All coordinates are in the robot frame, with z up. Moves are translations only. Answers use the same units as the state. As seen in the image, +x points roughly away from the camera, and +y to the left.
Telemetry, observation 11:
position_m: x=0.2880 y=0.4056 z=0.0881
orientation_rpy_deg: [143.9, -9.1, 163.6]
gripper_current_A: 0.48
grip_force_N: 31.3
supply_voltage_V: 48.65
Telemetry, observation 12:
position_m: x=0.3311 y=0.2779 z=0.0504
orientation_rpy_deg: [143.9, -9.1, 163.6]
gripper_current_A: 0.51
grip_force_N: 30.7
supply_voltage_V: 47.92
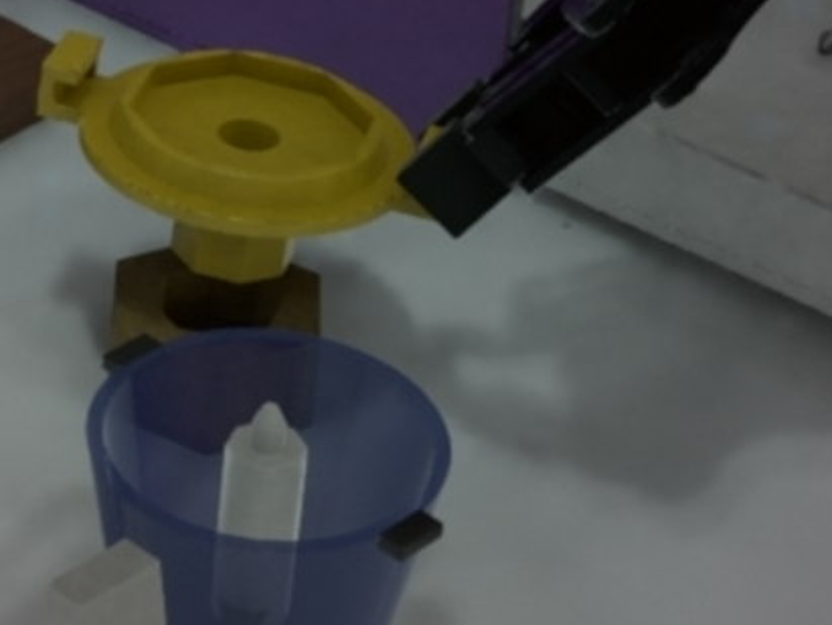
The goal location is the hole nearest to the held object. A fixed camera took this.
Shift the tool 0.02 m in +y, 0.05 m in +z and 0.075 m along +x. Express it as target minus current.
x=0.0750 y=0.0200 z=0.0500
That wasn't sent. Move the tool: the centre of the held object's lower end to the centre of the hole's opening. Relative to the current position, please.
x=-0.0136 y=0.0030 z=-0.0029
